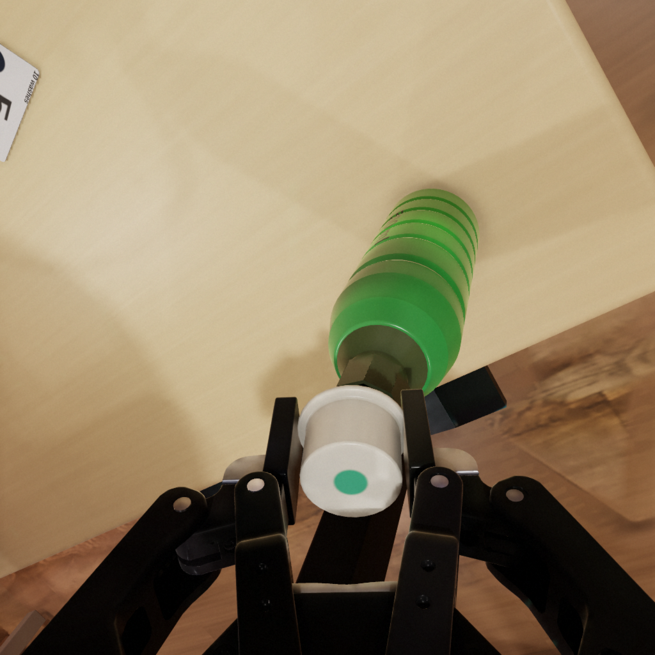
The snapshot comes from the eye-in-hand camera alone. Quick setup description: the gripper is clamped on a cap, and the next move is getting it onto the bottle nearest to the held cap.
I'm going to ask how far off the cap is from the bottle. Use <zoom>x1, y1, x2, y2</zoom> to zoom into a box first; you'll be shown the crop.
<zoom>210, 260, 500, 550</zoom>
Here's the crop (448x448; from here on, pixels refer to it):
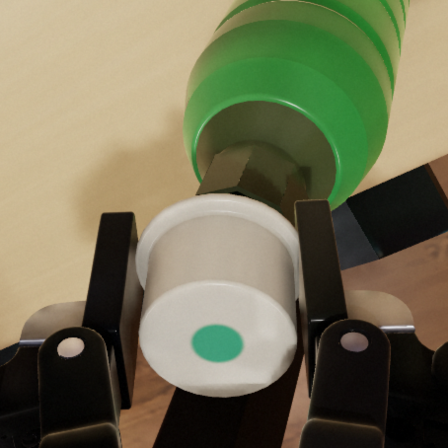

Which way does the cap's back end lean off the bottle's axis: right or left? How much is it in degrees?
Right, 12 degrees

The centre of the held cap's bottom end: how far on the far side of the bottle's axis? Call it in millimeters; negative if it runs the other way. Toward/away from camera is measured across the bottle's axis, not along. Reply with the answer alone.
-16.6

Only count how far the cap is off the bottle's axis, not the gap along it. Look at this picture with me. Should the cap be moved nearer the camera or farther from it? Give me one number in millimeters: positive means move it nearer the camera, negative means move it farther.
-16.6 mm

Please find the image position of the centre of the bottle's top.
[237, 236]

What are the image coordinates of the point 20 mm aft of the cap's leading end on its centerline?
[217, 330]

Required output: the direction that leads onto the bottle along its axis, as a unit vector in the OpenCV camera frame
[0.28, -0.46, 0.84]

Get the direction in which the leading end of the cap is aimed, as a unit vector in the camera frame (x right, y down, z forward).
[0.07, -0.52, 0.85]

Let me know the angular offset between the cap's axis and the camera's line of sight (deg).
41 degrees

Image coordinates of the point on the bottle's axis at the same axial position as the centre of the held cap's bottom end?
[205, 318]

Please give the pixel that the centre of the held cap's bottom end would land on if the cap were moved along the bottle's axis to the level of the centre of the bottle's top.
[253, 182]

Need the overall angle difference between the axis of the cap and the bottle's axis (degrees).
12 degrees
